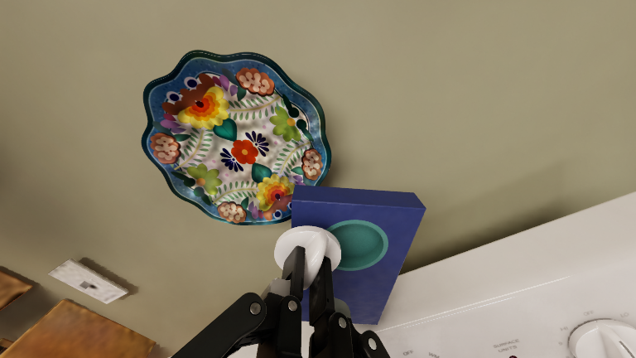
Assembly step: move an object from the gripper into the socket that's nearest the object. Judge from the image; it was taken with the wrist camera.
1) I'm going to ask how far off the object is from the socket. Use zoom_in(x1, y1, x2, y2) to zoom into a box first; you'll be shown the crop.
zoom_in(220, 68, 510, 358)
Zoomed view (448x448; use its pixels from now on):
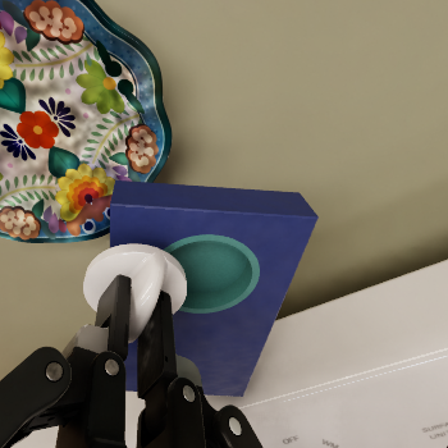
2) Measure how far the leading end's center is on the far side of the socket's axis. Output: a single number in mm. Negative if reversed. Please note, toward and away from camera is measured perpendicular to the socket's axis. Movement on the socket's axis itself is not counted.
-9.9
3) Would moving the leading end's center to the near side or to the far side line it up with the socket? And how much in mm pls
9.9 mm to the far side
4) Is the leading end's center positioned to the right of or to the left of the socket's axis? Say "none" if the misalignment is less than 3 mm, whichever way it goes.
Left
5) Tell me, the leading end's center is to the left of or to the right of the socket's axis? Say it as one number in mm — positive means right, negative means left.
-35.6
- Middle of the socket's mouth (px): (203, 277)
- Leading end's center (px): (135, 282)
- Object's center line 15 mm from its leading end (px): (134, 308)
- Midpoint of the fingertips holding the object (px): (135, 297)
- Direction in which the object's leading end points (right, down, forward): [0.00, -0.47, 0.89]
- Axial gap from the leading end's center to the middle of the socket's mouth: 10.1 mm
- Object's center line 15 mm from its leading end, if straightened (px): (133, 308)
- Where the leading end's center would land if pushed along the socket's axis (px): (136, 267)
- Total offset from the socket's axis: 36.9 mm
